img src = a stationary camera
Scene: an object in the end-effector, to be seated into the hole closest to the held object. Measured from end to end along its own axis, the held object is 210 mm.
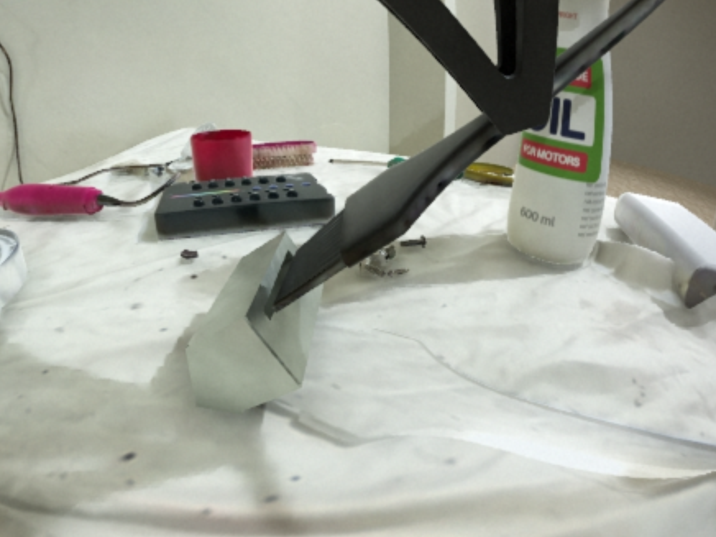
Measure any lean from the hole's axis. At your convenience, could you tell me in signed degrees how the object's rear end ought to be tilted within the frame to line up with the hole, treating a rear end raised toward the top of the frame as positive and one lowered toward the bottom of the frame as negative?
-5°
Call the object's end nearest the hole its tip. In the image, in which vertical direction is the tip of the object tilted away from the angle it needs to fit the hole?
Down
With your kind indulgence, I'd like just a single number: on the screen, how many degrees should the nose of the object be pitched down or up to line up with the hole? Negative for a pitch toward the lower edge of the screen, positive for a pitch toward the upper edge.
+5°
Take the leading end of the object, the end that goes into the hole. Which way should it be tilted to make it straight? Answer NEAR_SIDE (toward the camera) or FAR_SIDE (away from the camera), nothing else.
NEAR_SIDE
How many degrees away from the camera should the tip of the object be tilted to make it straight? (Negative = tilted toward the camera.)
-4°
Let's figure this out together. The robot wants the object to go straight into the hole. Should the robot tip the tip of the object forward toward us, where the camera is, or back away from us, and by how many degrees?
Forward toward us, 4 degrees.
